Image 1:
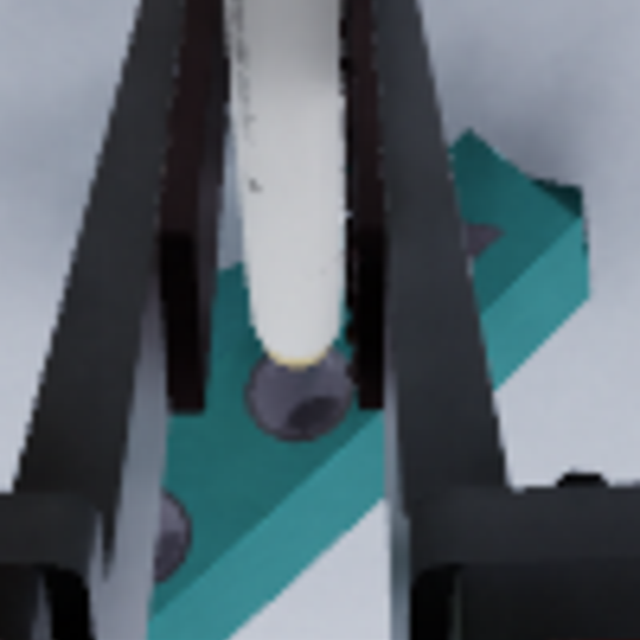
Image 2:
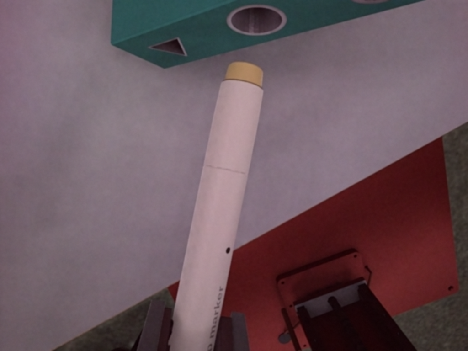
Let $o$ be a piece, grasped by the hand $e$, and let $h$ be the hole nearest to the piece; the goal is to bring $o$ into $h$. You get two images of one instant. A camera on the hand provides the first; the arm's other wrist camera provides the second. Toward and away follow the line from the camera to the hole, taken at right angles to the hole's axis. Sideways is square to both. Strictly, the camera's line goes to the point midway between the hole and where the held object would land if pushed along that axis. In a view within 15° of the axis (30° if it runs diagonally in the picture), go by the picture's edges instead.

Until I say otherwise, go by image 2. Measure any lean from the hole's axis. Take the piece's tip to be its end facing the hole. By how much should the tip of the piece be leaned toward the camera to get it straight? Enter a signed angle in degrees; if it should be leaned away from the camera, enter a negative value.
-2°

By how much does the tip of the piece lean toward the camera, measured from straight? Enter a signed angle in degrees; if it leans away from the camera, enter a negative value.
2°

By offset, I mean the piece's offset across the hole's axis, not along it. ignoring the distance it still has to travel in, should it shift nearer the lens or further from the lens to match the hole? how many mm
nearer the lens, 3.0 mm

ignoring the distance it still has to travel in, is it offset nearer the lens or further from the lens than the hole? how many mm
further from the lens, 3.0 mm

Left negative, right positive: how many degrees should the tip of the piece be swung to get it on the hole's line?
-10°

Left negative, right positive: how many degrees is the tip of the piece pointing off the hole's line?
10°

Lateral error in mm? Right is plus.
-2.5 mm

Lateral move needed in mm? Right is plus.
2.5 mm
